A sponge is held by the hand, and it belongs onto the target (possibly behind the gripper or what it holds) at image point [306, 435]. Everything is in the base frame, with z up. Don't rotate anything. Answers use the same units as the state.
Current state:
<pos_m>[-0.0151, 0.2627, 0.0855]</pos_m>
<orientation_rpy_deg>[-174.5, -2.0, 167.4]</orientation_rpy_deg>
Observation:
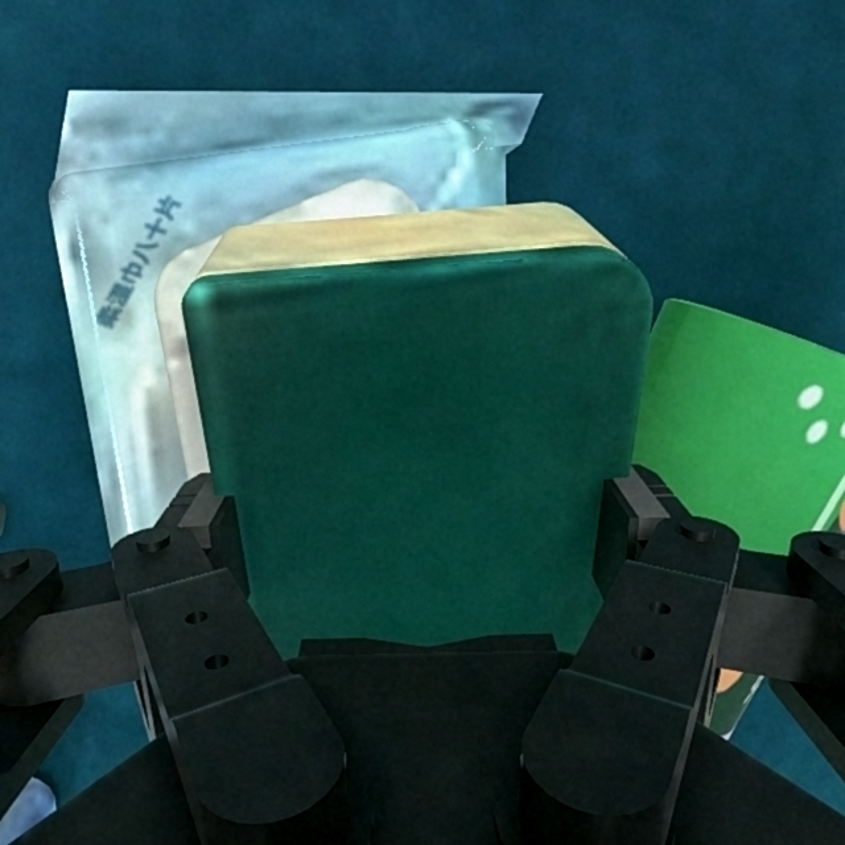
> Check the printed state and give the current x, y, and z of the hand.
[-0.0151, 0.2627, 0.0855]
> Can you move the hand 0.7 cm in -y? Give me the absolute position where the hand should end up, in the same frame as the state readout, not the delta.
[-0.0151, 0.2557, 0.0855]
